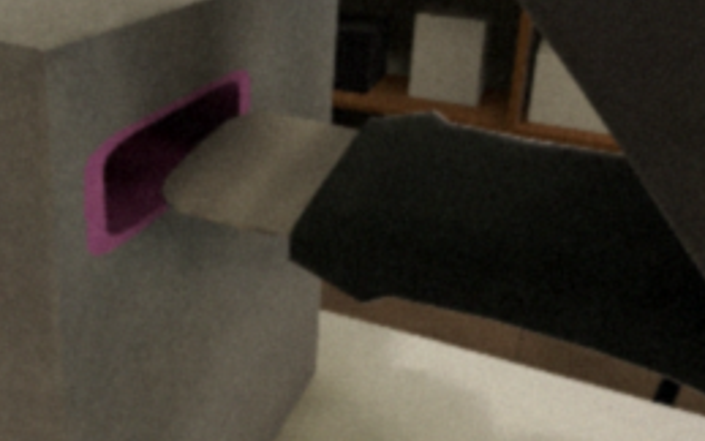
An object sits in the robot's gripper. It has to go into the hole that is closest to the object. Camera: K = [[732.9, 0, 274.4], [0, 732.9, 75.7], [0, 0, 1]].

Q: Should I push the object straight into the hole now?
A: Not yet. Twist the object 8° clockwise, as seen from its rear end. Then push it straight in.

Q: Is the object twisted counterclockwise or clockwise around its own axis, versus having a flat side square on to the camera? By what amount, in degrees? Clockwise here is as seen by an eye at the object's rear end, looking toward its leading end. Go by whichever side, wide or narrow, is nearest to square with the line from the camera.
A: counterclockwise, 34°
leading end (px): [196, 149]
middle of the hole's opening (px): [181, 149]
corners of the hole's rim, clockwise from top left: [102, 149], [240, 75], [238, 149], [106, 246]
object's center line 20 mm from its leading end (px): [371, 188]
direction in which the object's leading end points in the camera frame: [-0.91, -0.16, 0.38]
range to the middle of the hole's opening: 8.2 cm
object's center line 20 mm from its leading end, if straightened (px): [370, 187]
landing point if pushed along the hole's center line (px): [182, 146]
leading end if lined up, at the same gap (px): [195, 152]
